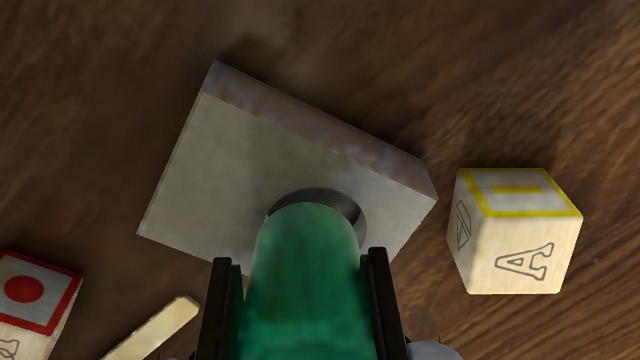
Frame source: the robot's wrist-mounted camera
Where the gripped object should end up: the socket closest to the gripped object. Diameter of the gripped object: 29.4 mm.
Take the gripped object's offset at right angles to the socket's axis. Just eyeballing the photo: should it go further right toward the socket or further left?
It should go further right.
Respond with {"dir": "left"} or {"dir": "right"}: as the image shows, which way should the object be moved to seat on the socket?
{"dir": "right"}
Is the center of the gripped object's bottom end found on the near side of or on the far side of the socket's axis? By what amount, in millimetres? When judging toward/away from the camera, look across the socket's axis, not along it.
far side, 1.5 mm
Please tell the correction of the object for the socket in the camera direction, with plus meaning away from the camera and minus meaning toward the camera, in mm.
-1.5 mm
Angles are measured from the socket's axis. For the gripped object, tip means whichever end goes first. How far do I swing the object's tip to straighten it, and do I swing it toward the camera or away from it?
9.2°, toward the camera
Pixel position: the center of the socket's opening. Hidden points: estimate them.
(315, 231)
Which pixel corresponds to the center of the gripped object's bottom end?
(306, 247)
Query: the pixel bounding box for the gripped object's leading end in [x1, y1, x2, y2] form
[255, 201, 357, 291]
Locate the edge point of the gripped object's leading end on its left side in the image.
(255, 249)
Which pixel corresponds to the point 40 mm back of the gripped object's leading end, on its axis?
(307, 337)
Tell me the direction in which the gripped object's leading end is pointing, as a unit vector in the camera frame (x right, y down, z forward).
[-0.03, -0.36, 0.93]
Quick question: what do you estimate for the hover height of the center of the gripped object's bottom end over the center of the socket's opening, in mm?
5.8 mm
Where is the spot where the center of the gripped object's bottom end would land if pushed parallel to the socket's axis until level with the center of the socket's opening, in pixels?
(306, 235)
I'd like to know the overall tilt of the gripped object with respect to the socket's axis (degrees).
9.2°
